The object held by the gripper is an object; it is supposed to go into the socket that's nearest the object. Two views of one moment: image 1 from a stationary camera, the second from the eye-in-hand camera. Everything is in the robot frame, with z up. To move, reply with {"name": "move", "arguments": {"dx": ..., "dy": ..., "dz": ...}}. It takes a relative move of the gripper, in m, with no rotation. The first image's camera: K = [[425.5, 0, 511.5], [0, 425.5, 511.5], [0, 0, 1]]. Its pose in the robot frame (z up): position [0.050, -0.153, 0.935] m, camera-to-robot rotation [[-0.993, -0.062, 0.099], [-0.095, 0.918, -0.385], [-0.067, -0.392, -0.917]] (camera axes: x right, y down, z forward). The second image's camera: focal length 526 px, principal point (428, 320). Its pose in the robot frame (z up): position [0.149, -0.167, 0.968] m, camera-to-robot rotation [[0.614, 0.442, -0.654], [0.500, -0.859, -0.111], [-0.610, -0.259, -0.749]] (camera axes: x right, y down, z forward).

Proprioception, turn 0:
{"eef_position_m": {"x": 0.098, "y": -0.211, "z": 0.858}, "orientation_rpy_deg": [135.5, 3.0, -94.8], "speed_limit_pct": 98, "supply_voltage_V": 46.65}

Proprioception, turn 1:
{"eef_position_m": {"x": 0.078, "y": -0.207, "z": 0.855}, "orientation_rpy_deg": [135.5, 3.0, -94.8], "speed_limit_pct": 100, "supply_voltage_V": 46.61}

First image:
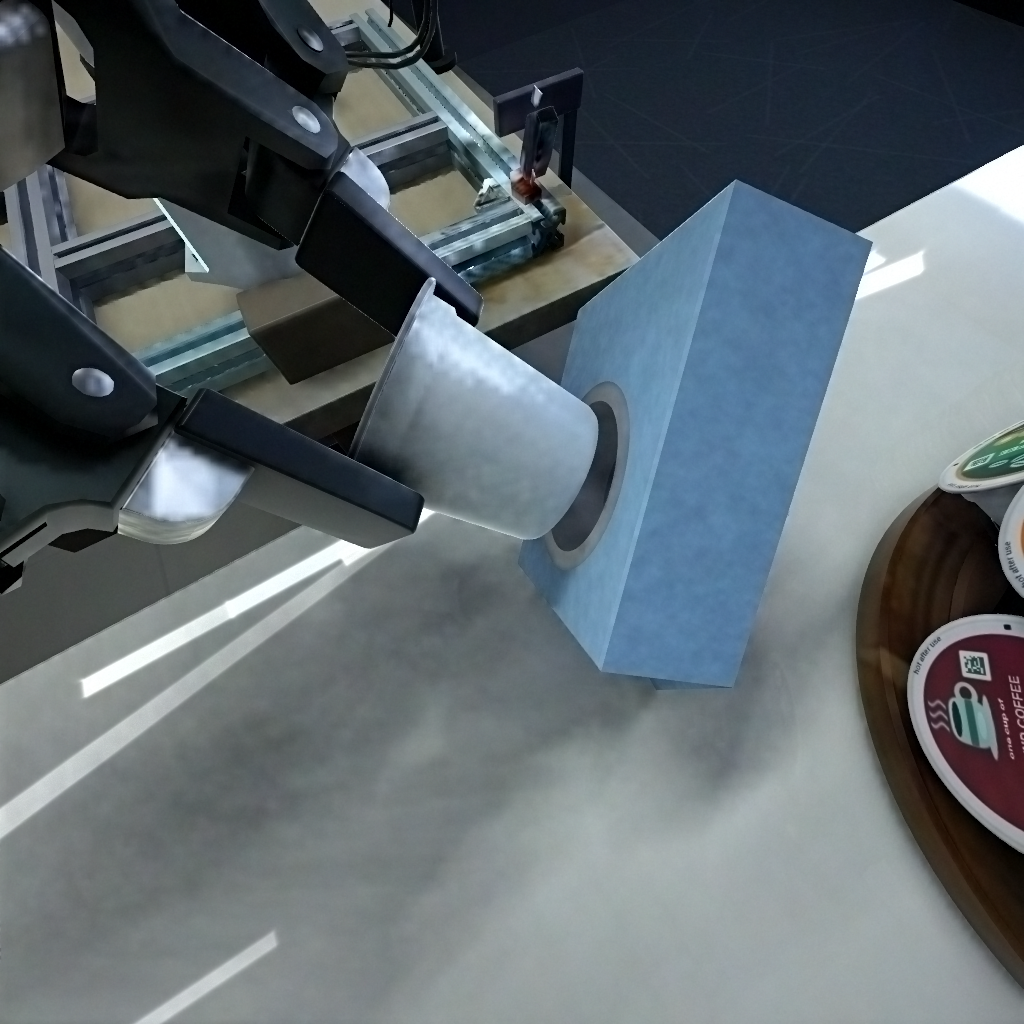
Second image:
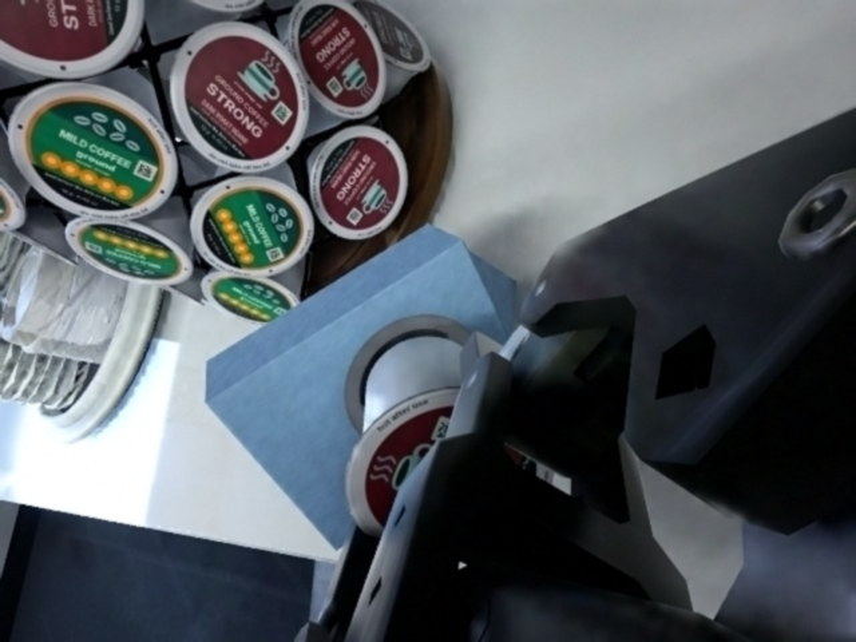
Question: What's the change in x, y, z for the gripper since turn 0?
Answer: {"x": -0.020, "y": 0.004, "z": -0.003}
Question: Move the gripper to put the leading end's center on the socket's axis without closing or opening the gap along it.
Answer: {"name": "move", "arguments": {"dx": 0.001, "dy": -0.002, "dz": -0.002}}
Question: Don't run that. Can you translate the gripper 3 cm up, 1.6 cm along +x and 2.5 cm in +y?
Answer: {"name": "move", "arguments": {"dx": 0.016, "dy": 0.025, "dz": 0.030}}
